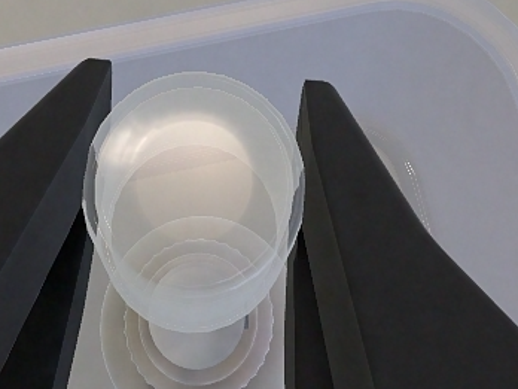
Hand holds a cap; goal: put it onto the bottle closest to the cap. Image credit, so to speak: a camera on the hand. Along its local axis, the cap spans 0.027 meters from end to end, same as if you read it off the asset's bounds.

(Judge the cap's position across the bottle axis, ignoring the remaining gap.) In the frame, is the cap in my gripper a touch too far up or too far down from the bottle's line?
up

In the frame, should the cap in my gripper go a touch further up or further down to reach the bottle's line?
down

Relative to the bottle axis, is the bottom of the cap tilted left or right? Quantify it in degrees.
1° left

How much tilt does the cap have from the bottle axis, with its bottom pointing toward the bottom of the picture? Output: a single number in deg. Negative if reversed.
4

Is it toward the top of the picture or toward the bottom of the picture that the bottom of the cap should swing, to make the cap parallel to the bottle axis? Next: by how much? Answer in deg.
4° up

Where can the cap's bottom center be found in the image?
[194, 230]

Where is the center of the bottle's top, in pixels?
[196, 314]

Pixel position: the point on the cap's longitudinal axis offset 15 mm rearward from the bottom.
[194, 204]

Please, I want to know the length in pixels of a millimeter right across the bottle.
7.2

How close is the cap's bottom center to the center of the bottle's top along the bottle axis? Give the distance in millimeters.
Unclear when looking along the axis: roughly 22 to 39 mm. A side view would settle it.

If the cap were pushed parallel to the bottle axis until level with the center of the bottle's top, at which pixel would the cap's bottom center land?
[197, 252]

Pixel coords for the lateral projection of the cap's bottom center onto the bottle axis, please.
[192, 305]

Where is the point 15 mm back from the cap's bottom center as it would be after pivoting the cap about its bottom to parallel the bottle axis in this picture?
[191, 214]
